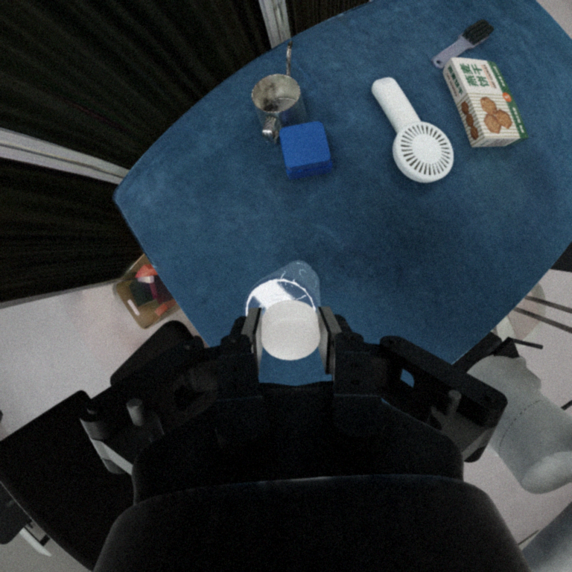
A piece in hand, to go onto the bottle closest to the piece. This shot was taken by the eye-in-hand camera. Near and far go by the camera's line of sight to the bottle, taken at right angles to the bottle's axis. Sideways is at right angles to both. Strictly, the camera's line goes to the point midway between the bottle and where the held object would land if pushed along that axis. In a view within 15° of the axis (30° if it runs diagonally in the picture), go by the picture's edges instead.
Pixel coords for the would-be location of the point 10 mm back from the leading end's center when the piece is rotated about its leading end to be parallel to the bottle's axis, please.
(287,328)

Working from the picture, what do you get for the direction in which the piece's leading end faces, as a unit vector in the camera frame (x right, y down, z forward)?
[-0.03, -0.53, 0.85]

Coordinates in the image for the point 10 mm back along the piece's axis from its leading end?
(290,334)

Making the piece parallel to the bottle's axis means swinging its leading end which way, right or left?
right

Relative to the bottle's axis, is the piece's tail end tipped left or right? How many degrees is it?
17° right

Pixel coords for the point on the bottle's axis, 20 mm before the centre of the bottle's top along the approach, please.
(274,325)

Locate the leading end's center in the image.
(289,323)

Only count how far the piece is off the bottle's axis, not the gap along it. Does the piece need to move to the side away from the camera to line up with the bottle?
Yes

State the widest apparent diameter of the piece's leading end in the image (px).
57

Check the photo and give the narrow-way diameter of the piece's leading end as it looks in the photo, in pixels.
43

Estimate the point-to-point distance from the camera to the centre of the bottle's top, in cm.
19.1 cm

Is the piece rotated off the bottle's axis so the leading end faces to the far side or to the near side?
near side

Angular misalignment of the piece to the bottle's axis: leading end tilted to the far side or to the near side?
near side

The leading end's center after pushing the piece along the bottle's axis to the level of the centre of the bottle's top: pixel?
(294,310)

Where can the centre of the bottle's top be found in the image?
(278,317)
